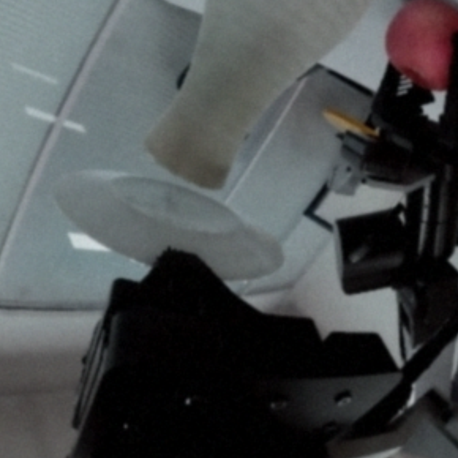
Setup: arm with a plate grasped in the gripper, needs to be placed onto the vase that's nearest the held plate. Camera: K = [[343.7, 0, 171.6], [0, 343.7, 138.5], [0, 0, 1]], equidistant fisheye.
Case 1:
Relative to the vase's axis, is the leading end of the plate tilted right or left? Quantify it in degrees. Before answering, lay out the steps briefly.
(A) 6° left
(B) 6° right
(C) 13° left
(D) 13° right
Leading end at (176, 201)
10 mm back along its center line: (171, 215)
If it were straight, that would be at (168, 213)
The difference has a component of 3.4 px right
At about 1.52 px/mm, that's 3.4 / 1.52 = 2.2 mm
Its rear end leans asin(2.2 / 10) = 13° that way, so its leading end points left
So: C
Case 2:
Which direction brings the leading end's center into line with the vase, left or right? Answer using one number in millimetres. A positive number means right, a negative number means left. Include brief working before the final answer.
Leading end at (176, 201), vase at (183, 163)
Gap along the axis ≈ 24.6 mm
Pushed straight on, it lands at (195, 170)
Its miss has a component of 14.3 px right
Scale that way ≈ 1.59 px/mm
Offset = 14.3 / 1.59 = 9.0 mm
So: -9.0
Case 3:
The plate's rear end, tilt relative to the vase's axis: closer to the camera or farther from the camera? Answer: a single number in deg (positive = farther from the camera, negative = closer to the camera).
-5
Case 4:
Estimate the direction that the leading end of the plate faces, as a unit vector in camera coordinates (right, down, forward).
[0.30, -0.95, -0.11]
